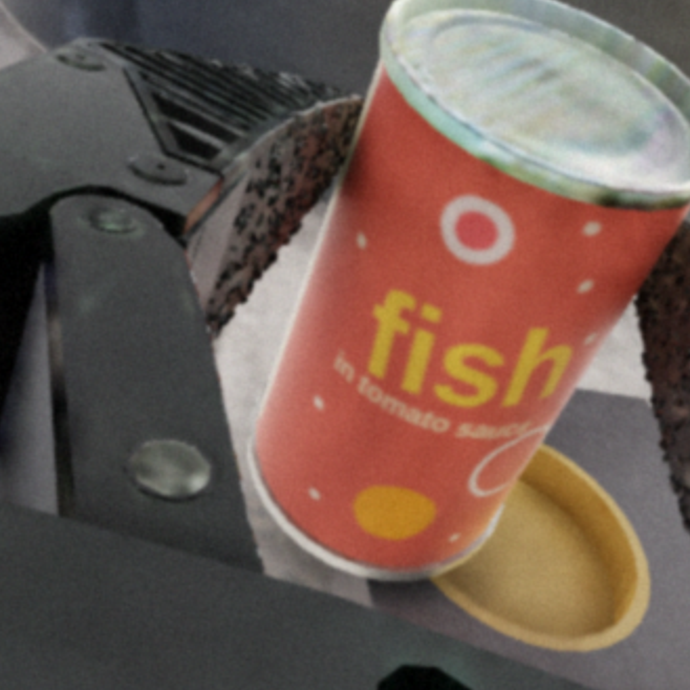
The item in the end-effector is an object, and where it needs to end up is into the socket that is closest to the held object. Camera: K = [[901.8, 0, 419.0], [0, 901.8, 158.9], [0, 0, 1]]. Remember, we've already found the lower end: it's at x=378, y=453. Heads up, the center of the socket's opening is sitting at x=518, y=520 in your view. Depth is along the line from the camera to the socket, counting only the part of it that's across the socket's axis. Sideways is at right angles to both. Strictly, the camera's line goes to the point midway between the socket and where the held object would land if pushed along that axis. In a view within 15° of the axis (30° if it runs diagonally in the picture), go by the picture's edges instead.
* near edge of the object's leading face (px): x=312, y=556
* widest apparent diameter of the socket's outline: 271 px
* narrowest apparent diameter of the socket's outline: 165 px
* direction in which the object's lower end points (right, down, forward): [-0.31, 0.78, 0.54]
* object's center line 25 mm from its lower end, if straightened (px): x=425, y=351
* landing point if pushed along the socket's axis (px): x=366, y=479
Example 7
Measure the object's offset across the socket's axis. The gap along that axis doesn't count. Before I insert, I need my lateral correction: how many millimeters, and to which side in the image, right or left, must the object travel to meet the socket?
30 mm, right
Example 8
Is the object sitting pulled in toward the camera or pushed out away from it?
Pulled in toward the camera, 13 mm.
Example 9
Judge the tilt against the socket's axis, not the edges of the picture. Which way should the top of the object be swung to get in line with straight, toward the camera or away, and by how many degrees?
Away from the camera, 11.8°
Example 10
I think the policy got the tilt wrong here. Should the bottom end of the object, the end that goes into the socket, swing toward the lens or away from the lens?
toward
